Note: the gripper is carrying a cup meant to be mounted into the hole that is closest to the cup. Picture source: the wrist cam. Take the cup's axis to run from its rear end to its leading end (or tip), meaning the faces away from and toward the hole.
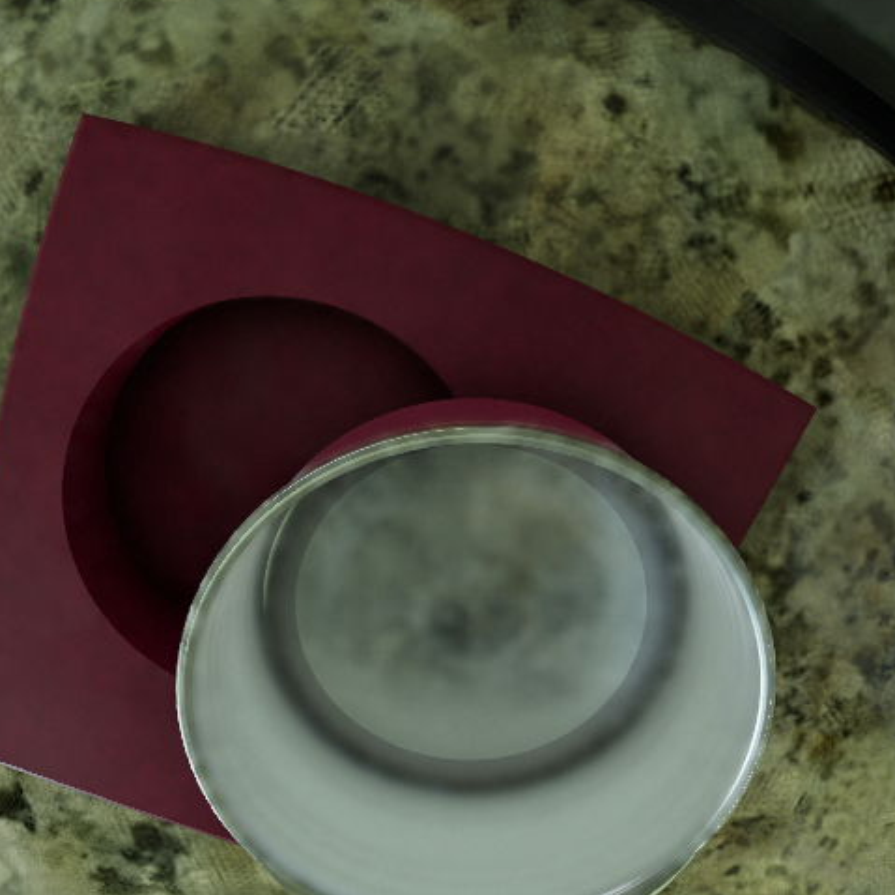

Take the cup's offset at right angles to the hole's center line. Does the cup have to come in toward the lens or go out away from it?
in
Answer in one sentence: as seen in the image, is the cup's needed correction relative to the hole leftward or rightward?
Its needed correction is leftward.
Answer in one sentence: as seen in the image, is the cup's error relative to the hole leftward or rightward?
Its error is rightward.
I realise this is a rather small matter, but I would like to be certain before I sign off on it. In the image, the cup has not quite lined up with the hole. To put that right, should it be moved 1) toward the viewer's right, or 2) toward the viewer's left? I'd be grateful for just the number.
2
